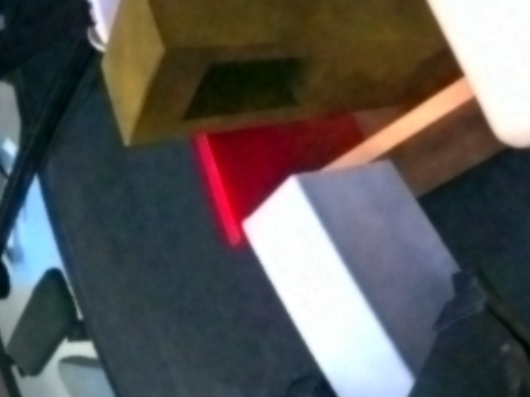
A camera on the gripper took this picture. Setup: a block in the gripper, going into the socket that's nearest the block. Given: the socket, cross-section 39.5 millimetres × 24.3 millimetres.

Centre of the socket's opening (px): (260, 87)
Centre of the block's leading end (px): (319, 189)
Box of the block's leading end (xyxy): [238, 157, 391, 225]
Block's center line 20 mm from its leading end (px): (361, 262)
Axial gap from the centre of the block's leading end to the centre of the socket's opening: 34 mm
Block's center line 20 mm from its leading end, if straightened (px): (357, 264)
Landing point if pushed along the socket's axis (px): (264, 76)

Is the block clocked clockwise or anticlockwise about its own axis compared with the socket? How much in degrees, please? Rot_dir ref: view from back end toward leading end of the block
12° clockwise

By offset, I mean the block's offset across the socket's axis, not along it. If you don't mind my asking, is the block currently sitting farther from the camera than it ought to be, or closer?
closer

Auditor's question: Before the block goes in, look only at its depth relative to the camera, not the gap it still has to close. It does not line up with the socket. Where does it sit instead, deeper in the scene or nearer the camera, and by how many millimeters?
Nearer the camera, 5 mm

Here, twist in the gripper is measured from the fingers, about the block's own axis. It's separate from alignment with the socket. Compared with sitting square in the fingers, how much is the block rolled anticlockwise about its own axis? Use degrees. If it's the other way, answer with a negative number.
9

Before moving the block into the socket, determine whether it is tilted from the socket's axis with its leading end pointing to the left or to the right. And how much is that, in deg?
3° left

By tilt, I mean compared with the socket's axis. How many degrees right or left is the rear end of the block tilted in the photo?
3° right.
